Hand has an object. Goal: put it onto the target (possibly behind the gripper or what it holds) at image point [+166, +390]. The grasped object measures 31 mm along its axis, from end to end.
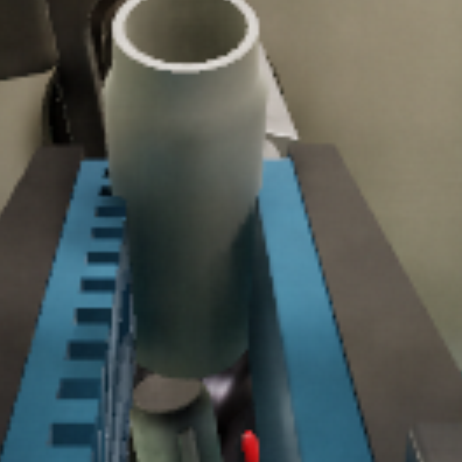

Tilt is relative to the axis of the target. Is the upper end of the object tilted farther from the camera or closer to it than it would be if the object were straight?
closer
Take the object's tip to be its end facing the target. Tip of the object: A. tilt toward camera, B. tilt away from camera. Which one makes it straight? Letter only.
A
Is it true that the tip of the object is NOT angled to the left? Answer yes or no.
no
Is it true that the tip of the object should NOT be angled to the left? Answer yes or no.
yes
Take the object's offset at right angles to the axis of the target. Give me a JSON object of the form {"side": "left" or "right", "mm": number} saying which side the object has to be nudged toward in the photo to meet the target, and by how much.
{"side": "left", "mm": 3}
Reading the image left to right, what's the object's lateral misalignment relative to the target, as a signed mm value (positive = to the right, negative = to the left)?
+3 mm
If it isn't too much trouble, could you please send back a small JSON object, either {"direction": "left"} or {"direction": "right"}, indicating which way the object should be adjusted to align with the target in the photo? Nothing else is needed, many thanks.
{"direction": "left"}
